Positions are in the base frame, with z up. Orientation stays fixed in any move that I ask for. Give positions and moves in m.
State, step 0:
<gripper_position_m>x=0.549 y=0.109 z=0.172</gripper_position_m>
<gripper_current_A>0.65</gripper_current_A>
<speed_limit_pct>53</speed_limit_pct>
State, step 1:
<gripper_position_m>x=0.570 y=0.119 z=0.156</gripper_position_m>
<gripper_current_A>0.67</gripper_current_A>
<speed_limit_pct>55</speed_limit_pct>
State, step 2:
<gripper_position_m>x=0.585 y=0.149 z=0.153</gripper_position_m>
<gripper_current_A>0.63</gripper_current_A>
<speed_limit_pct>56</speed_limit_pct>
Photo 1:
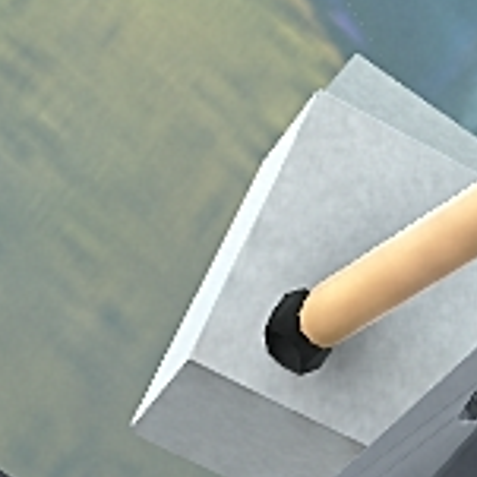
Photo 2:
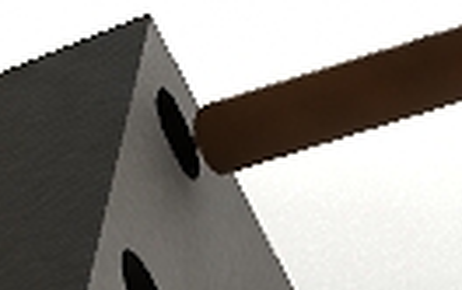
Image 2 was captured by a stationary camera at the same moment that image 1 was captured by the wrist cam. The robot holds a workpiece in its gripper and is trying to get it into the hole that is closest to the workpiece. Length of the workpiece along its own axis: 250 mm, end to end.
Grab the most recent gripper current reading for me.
0.63 A
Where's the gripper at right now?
x=0.585 y=0.149 z=0.153
